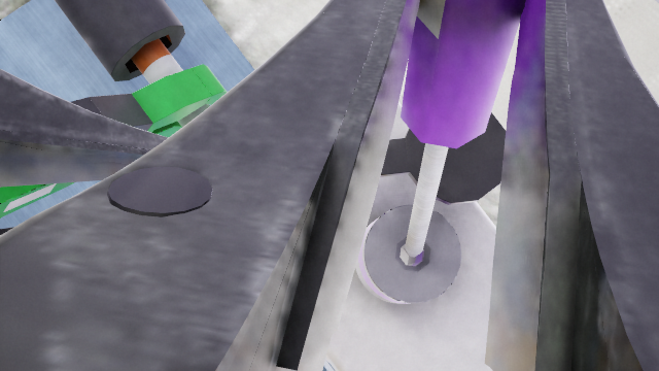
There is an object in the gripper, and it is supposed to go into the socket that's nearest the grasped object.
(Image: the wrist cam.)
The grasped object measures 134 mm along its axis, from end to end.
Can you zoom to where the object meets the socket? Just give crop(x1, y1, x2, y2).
crop(350, 190, 460, 300)
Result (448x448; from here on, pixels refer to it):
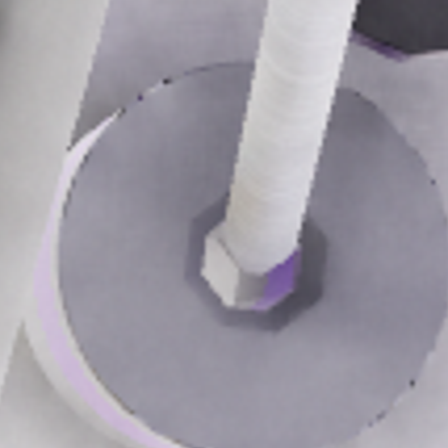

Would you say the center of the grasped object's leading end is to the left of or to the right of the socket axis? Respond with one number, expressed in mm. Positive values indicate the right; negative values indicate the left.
-0.5

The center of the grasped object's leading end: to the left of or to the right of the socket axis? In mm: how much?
left, 0.5 mm

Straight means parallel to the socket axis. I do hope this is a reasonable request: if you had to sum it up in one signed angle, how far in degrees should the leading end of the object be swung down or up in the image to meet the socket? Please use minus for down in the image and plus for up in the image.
+20.1°

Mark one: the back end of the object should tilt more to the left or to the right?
right

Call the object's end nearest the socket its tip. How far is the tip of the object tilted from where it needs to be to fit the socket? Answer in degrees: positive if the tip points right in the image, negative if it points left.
+4.5°
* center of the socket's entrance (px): (256, 259)
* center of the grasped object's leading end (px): (255, 257)
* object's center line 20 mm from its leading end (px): (283, 130)
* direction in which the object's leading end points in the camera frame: [0.00, 0.48, 0.88]

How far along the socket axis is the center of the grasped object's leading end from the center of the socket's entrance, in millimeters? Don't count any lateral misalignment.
Unclear from nearly end-on: about 0 to 8 mm. A look from the side would help.
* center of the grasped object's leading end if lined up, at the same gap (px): (262, 257)
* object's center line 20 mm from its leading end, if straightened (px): (314, 236)
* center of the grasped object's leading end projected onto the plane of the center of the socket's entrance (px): (249, 259)
